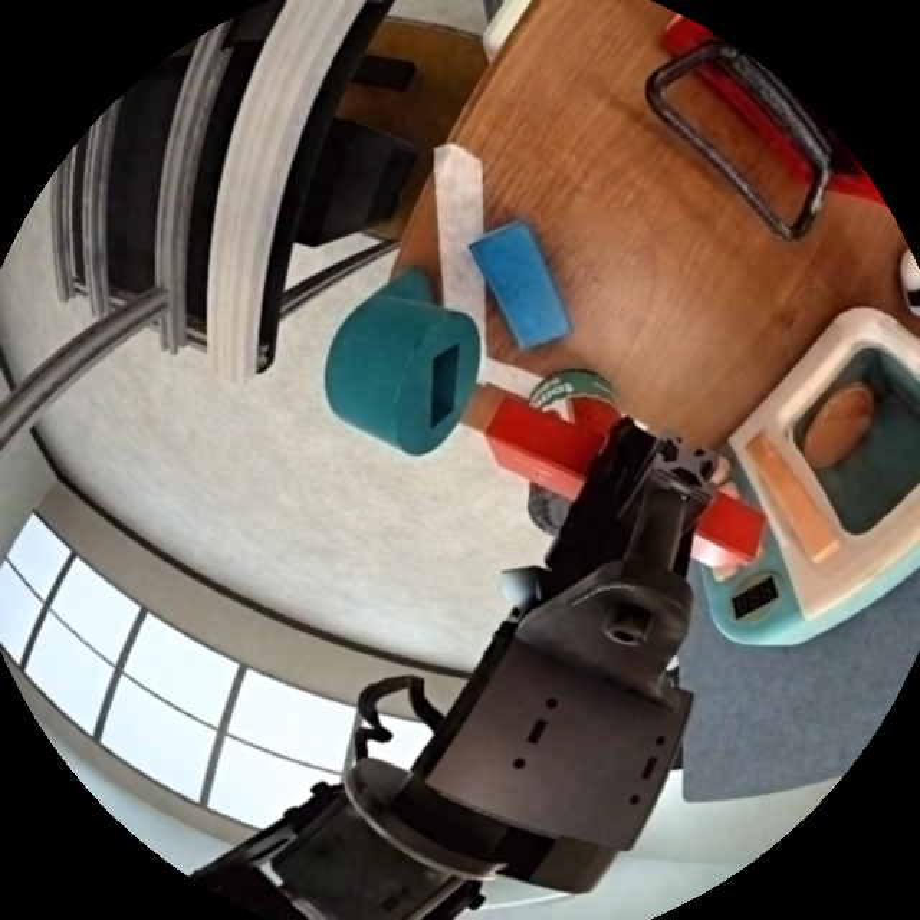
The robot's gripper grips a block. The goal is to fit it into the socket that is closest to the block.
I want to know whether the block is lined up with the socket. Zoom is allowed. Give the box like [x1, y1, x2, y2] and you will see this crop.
[240, 130, 800, 690]
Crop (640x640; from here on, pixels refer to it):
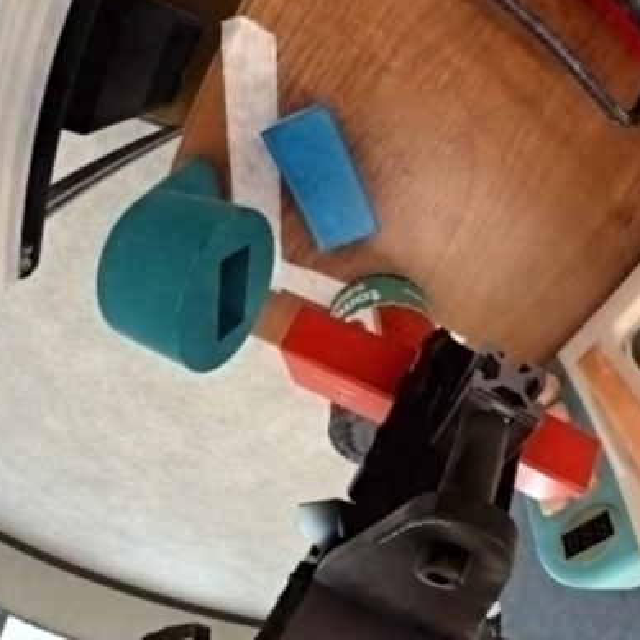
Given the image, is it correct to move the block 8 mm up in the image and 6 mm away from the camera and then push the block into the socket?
No. Tilt the block's tail end 2° away from the camera, pivoting on its leading end. Twist it 33° clockwise, as seen from its tail end. Then make that move, and slide it straight in.
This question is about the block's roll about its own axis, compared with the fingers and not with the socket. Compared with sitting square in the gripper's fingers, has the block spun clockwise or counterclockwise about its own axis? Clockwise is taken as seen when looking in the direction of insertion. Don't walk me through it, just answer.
counterclockwise
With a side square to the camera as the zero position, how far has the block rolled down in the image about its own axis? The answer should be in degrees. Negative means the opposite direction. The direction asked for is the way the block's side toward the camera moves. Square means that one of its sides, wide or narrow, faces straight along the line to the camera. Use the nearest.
-18
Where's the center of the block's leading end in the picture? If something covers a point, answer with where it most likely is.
(297, 347)
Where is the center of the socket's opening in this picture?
(233, 293)
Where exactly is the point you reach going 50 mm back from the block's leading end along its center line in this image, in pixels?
(457, 419)
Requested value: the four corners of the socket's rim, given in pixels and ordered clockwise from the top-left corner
(220, 260), (250, 243), (243, 320), (217, 343)
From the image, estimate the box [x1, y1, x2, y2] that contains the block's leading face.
[276, 303, 313, 383]
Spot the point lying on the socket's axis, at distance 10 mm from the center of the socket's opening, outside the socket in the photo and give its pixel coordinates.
(259, 303)
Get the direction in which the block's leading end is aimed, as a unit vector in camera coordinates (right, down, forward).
[-0.84, -0.40, 0.37]
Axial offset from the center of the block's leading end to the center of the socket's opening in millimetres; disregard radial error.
29 mm
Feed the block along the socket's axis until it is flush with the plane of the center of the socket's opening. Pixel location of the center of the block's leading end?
(215, 313)
